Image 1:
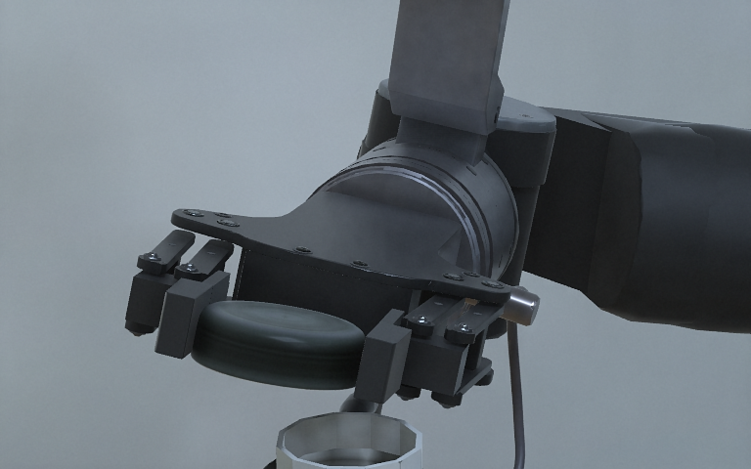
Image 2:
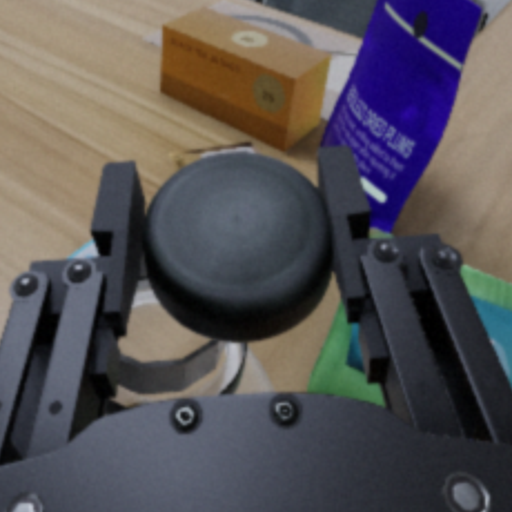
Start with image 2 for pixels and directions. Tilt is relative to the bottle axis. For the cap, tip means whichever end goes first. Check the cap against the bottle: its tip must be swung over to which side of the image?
Left
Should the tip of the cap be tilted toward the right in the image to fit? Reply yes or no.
no
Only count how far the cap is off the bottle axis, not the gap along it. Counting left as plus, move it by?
17.9 mm
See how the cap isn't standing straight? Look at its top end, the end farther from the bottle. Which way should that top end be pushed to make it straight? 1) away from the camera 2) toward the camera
1
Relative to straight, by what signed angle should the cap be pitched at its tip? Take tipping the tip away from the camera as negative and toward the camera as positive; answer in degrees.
+12.8°
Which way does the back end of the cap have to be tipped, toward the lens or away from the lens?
Away from the lens
